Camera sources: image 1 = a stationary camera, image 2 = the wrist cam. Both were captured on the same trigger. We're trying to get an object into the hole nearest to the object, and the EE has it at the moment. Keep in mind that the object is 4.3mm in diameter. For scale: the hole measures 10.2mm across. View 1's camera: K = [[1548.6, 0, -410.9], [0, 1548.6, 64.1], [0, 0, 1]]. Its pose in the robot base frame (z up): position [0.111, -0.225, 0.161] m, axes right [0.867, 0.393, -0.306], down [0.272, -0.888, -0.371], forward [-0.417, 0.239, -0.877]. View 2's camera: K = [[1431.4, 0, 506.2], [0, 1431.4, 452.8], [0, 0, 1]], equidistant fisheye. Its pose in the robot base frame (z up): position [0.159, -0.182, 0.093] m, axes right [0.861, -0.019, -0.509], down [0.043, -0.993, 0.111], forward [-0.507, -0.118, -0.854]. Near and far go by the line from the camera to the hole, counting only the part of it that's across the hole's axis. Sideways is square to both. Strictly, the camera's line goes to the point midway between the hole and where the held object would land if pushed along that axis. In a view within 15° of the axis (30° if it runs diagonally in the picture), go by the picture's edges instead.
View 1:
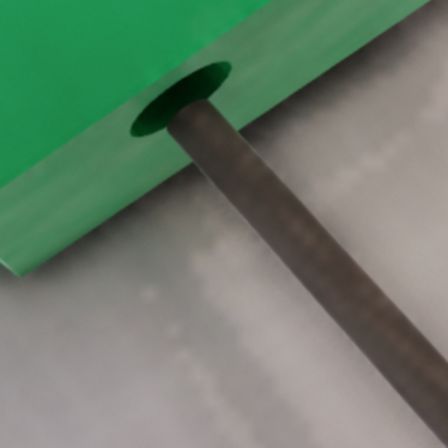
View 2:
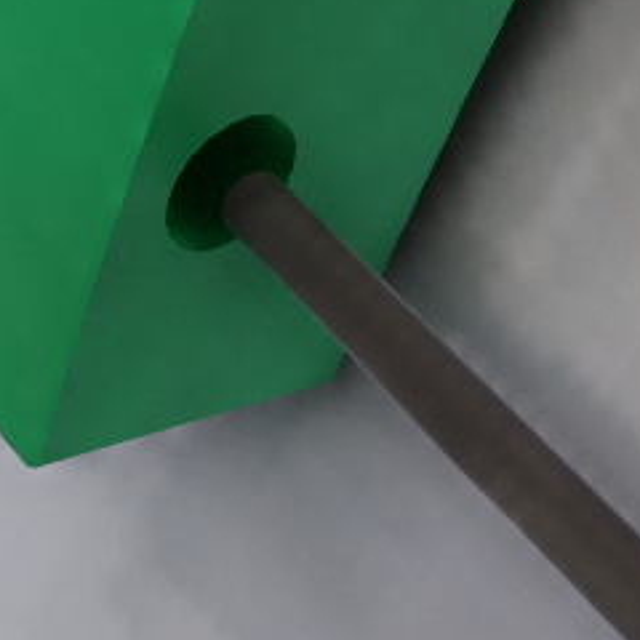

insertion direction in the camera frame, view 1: [-0.45, -0.75, 0.48]
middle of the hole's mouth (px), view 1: (180, 99)
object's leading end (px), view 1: (188, 116)
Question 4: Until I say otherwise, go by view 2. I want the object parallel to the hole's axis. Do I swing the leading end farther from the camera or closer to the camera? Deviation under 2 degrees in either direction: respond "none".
closer
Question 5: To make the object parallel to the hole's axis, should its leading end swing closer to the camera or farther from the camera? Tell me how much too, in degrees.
closer, 7 degrees
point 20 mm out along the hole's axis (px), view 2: (451, 382)
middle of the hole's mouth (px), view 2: (232, 184)
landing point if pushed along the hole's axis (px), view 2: (237, 188)
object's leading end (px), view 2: (251, 200)
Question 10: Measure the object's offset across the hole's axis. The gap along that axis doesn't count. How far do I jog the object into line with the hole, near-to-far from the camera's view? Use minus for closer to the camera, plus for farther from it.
-0.7 mm
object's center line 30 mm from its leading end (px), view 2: (566, 520)
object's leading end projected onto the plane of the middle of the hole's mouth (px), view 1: (178, 104)
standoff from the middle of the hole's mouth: 1.4 mm
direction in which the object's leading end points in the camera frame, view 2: [-0.63, -0.64, 0.44]
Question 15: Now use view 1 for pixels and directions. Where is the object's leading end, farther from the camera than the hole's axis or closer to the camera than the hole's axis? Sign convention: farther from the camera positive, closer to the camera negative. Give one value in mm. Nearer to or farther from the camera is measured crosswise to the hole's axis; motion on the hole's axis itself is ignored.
0.6
